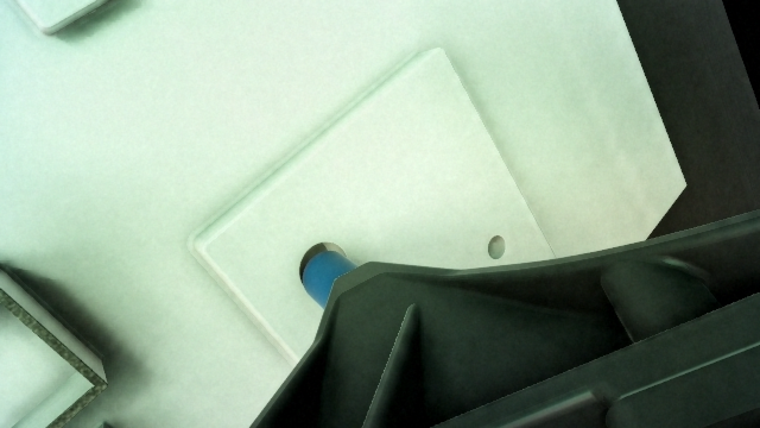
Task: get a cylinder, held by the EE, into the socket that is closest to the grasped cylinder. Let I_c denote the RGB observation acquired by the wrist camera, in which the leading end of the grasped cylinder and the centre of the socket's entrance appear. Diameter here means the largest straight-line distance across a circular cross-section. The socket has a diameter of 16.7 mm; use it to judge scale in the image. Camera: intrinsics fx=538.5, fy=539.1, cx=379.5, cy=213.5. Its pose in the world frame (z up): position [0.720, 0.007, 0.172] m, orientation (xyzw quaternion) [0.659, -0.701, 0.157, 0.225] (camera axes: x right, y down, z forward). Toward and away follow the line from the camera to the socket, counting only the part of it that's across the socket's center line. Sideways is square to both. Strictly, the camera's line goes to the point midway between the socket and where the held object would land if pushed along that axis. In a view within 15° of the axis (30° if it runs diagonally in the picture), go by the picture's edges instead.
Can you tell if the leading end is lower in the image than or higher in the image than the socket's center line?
lower
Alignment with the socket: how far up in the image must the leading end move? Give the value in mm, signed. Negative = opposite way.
1.6
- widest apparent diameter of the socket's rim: 54 px
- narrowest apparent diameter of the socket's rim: 47 px
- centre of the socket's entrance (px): [324, 269]
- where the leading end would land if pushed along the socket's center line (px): [322, 273]
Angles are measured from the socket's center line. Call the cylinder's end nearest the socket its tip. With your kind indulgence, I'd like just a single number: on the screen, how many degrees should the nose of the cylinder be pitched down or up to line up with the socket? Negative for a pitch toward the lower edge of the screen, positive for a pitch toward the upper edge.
-8.0°
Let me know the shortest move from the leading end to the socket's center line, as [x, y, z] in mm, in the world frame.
[1.3, -1.0, 0.0]
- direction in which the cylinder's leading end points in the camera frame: [-0.45, -0.19, 0.87]
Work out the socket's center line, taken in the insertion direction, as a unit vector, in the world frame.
[0.00, 0.00, -1.00]
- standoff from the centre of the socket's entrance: 3.2 mm
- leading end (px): [326, 275]
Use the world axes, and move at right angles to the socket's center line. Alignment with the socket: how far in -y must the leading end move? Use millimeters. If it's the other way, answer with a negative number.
1.0
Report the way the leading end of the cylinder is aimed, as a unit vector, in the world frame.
[0.11, -0.09, -0.99]
